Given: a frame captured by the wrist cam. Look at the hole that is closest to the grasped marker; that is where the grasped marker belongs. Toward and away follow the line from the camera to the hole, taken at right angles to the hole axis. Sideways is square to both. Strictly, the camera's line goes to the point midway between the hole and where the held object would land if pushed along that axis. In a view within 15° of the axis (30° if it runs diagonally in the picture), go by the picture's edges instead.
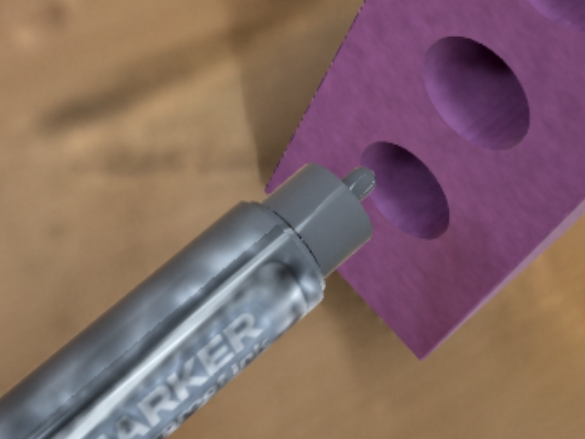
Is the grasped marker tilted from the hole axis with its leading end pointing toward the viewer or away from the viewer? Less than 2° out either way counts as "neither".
toward
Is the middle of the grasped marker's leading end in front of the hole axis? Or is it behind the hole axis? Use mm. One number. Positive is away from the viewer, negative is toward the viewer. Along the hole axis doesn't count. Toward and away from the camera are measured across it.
-0.2
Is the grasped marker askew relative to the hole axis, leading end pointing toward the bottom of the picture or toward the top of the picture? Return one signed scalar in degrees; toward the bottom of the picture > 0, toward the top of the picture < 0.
-3
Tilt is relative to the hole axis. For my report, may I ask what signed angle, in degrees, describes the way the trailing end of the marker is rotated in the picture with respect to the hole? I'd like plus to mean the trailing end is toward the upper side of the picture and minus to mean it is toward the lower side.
-3°
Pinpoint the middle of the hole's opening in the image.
(474, 93)
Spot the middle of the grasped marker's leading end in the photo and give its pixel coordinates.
(372, 172)
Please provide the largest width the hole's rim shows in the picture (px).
132
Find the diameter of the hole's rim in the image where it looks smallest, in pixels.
83
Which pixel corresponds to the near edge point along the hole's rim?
(509, 67)
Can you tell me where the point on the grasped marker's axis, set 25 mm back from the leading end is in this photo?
(252, 274)
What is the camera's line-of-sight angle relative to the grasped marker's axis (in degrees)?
68
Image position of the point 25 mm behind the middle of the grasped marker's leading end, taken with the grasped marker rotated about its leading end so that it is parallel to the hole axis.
(257, 260)
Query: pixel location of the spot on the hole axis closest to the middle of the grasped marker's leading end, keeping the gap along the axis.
(371, 172)
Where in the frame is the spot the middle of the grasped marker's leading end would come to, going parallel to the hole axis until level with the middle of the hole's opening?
(475, 93)
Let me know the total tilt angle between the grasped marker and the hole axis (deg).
12
